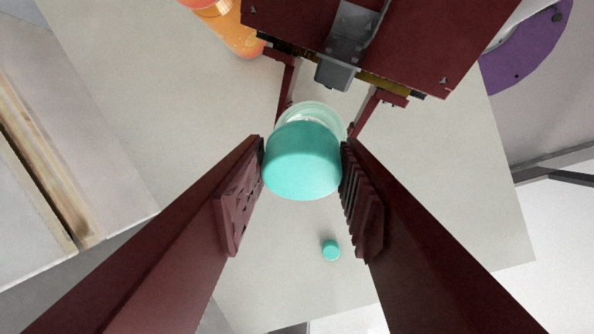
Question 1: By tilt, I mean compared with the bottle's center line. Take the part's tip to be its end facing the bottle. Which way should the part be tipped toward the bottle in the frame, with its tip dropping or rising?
dropping

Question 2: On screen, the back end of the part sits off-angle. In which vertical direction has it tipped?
Down

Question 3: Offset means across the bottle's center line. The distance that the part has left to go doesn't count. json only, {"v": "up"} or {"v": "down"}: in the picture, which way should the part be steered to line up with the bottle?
{"v": "up"}

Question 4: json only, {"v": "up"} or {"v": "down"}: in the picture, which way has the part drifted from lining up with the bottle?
{"v": "down"}
